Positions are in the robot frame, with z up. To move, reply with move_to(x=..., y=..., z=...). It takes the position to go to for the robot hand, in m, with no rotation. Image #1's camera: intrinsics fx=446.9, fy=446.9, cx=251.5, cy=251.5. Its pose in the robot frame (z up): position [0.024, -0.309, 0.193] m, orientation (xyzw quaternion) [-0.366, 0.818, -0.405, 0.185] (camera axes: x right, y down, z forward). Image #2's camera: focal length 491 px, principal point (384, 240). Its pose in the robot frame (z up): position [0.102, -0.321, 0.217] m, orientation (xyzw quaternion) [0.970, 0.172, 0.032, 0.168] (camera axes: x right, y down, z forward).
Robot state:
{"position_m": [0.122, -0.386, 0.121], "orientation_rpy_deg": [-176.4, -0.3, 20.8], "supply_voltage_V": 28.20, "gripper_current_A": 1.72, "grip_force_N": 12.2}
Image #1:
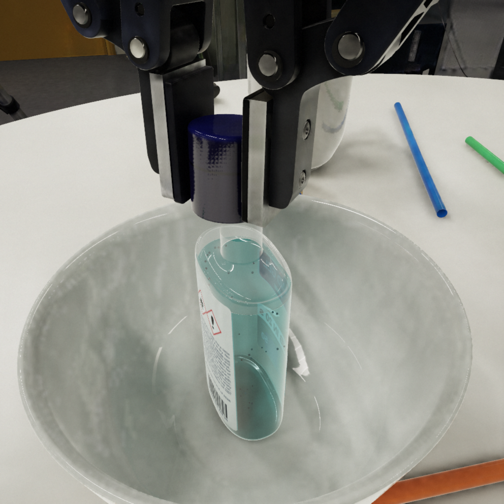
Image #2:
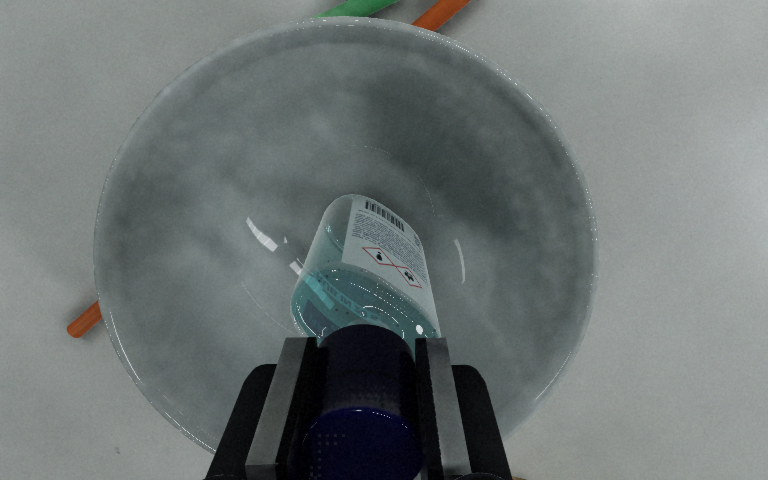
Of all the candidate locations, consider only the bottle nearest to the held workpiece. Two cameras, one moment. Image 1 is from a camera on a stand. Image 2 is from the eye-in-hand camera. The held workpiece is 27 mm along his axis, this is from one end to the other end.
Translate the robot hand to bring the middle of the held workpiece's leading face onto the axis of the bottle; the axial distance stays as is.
move_to(x=0.125, y=-0.393, z=0.121)

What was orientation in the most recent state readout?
[-176.4, -0.3, 20.8]

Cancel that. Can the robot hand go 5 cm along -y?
move_to(x=0.122, y=-0.436, z=0.121)
